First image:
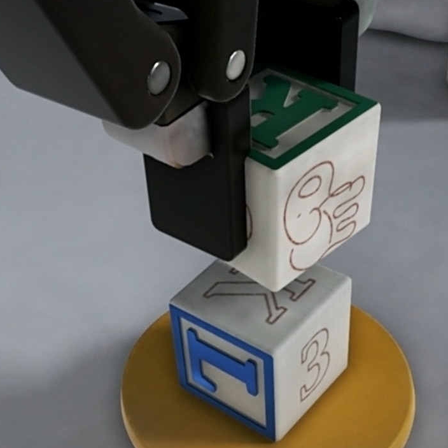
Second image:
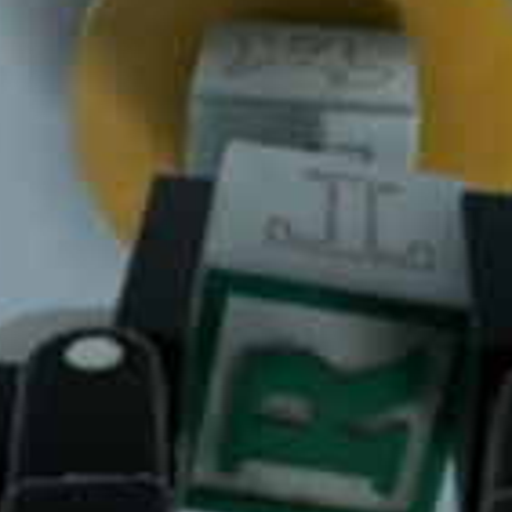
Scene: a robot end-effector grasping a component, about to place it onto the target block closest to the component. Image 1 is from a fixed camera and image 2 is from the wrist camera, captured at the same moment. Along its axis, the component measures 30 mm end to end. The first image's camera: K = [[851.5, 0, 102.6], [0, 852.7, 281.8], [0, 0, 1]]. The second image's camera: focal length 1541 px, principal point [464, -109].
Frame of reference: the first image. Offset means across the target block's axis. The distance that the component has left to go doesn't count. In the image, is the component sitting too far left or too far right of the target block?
Right
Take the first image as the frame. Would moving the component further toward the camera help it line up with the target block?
Yes
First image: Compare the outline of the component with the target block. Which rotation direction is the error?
Clockwise
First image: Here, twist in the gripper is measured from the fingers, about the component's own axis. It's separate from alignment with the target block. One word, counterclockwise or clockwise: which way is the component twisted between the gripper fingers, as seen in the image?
clockwise
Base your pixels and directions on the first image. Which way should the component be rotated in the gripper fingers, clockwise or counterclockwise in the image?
Counterclockwise
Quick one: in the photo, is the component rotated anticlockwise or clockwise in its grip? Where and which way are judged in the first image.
It's rotated clockwise in its grip.
